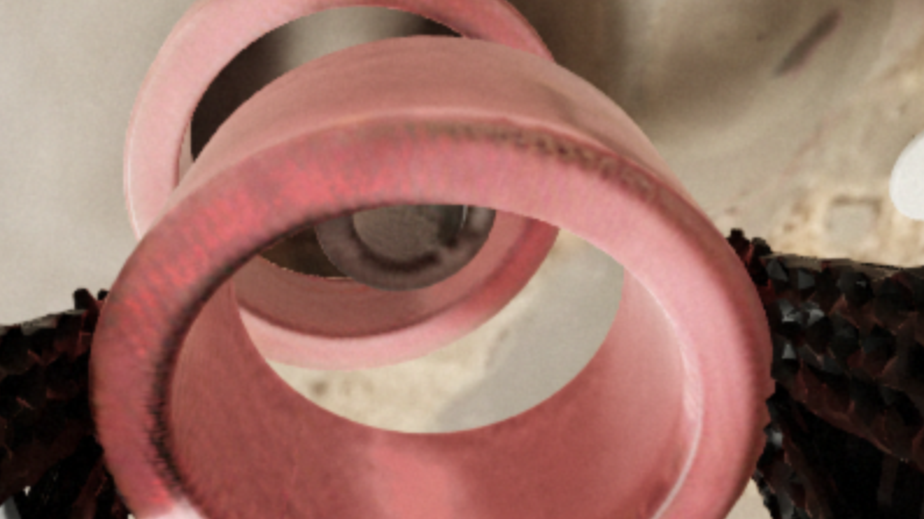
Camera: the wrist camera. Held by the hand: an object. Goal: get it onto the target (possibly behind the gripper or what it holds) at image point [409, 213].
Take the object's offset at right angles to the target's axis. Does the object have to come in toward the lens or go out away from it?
in

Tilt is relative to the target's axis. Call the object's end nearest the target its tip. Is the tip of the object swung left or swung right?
It's swung right.

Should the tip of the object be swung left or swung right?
It should be swung left.

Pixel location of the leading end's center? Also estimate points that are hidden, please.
(428, 283)

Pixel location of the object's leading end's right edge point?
(678, 208)

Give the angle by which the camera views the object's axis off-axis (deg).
33°

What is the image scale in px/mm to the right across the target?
6.7

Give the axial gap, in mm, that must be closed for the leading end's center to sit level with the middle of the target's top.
11.3 mm

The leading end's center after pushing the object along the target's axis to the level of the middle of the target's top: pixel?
(413, 245)

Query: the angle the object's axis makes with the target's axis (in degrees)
11°
